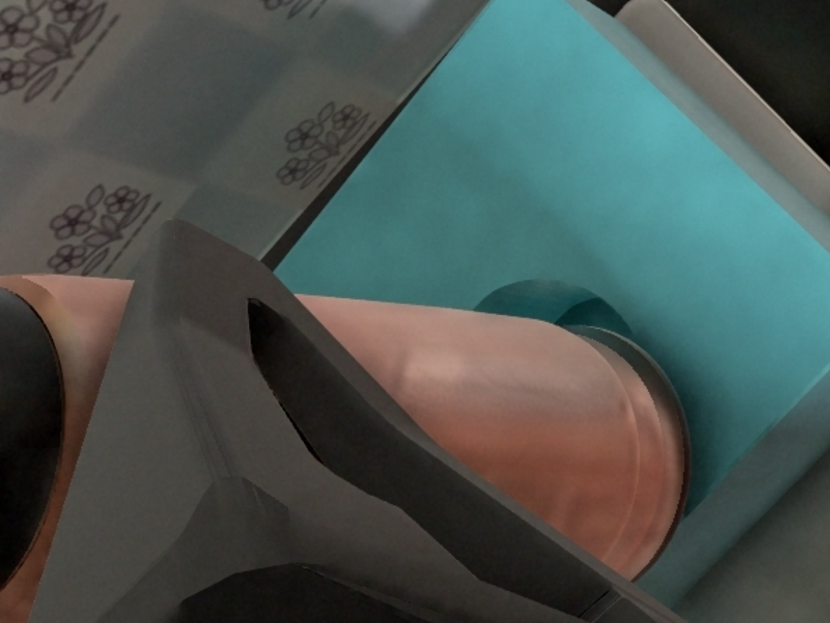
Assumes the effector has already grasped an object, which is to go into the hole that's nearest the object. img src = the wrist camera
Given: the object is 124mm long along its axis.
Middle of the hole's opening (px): (531, 412)
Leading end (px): (572, 462)
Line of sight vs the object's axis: 31°
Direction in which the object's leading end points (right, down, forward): [0.54, 0.17, 0.82]
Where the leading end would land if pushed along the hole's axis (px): (586, 462)
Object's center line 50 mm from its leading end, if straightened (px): (403, 470)

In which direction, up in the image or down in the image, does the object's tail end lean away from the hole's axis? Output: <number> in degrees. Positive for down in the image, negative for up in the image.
-2

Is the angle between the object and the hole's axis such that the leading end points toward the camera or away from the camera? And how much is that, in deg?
Toward, 3°

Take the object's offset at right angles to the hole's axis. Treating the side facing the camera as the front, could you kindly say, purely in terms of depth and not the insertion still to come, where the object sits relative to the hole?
In front of it

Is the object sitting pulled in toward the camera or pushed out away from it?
Pulled in toward the camera, 11 mm.

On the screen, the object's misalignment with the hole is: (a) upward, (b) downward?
(b) downward

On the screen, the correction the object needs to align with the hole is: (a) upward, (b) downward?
(a) upward
